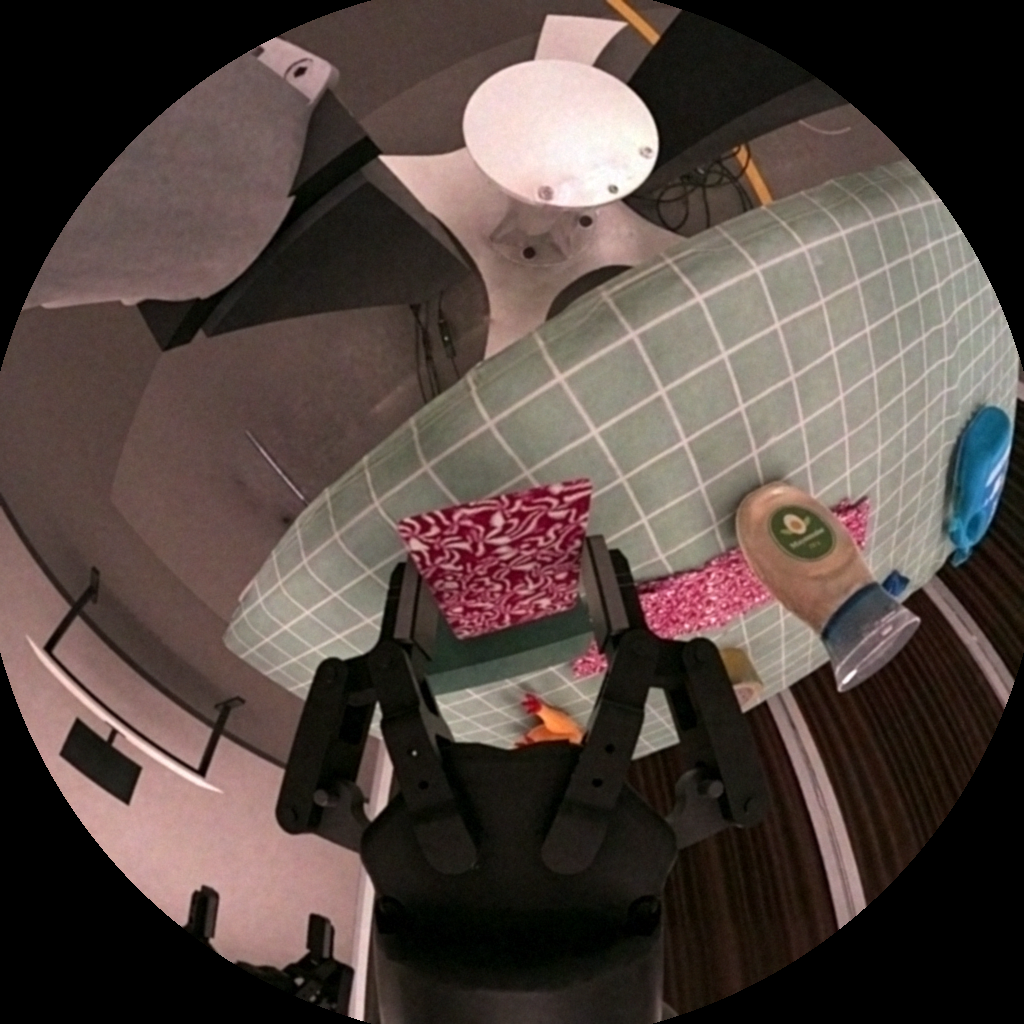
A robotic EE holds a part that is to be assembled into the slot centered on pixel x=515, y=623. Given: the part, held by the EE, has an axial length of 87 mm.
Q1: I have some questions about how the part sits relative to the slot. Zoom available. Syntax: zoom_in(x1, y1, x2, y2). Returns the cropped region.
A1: zoom_in(330, 380, 680, 730)
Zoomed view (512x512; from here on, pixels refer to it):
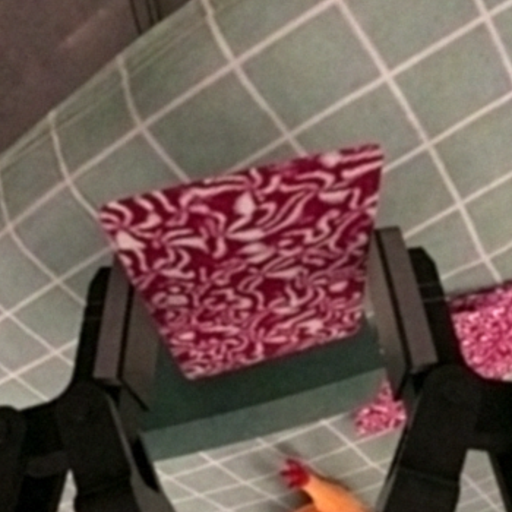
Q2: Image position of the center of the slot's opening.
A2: (271, 356)
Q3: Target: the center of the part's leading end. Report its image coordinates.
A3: (274, 357)
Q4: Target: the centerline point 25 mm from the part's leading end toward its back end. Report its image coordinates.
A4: (267, 322)
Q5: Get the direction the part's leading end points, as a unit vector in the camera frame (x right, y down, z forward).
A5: [0.08, 0.64, 0.76]
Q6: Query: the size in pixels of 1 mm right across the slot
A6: 2.6
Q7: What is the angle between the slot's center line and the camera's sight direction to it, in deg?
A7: 25
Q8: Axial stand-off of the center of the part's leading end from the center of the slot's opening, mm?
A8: 34.6 mm
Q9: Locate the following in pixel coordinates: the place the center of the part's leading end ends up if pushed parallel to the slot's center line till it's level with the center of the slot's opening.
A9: (279, 394)
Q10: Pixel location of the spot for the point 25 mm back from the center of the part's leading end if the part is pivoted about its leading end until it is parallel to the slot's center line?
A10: (268, 320)
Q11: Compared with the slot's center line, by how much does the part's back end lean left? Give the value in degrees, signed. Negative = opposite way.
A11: 1
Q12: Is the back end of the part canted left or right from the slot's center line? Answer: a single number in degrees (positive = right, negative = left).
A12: -1
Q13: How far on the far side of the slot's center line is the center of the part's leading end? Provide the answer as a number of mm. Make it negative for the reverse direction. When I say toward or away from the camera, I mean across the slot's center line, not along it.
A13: -16.3
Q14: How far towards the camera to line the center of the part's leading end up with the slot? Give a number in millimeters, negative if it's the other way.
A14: -16.3
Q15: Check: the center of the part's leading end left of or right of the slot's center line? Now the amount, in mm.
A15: 0.7 mm right
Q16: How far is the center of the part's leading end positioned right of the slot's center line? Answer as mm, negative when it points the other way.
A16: 0.7
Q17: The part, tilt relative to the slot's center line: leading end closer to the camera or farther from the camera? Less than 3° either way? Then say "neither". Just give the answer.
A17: neither
